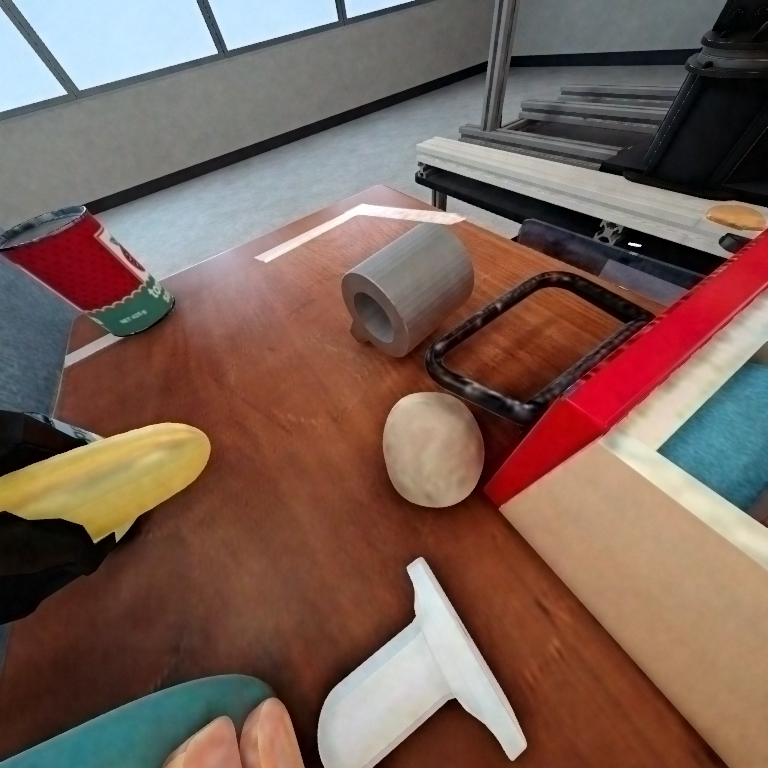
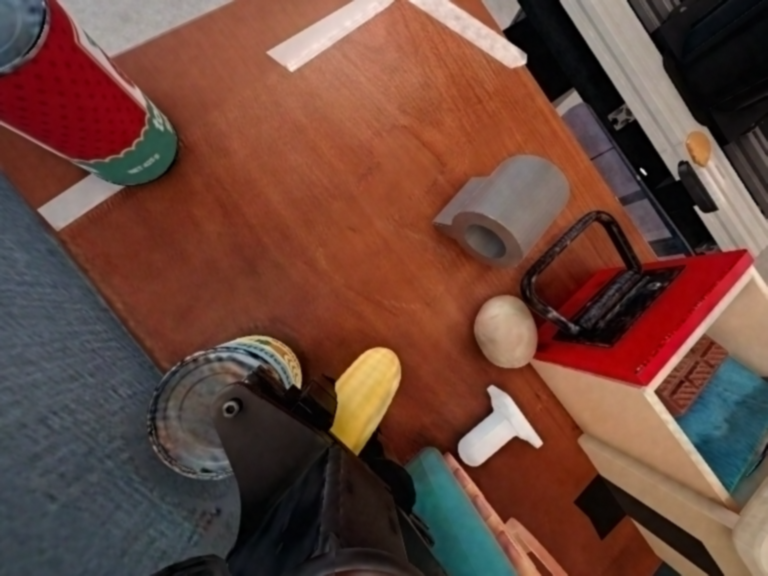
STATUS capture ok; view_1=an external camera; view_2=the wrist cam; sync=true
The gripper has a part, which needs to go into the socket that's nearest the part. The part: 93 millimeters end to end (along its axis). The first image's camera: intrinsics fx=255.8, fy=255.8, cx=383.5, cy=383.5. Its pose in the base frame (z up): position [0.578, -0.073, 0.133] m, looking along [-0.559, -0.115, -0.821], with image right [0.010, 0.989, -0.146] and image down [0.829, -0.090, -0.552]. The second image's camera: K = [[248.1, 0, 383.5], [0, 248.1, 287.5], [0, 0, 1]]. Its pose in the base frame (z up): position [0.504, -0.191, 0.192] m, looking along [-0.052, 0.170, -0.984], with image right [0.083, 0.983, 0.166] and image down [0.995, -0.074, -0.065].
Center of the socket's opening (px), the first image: (373, 318)
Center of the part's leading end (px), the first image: (208, 438)
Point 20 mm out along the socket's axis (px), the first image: (345, 340)
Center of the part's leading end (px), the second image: (391, 352)
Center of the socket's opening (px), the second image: (483, 242)
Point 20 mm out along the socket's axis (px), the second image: (466, 263)
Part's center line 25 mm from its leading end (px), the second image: (367, 386)
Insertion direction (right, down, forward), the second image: [0.66, -0.74, 0.16]
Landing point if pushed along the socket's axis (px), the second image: (485, 240)
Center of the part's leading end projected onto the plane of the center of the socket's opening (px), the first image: (371, 314)
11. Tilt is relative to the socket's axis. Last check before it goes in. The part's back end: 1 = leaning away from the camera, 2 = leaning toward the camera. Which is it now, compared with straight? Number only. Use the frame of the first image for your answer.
2
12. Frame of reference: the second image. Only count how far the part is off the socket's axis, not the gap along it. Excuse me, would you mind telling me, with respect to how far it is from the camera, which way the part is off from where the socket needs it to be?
Too near the camera
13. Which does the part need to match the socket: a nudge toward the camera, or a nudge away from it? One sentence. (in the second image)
It needs a nudge away from the camera.
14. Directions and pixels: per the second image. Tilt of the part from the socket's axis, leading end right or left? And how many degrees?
Left, 4 deg
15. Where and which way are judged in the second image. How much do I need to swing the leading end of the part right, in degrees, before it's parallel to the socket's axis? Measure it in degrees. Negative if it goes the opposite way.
+4
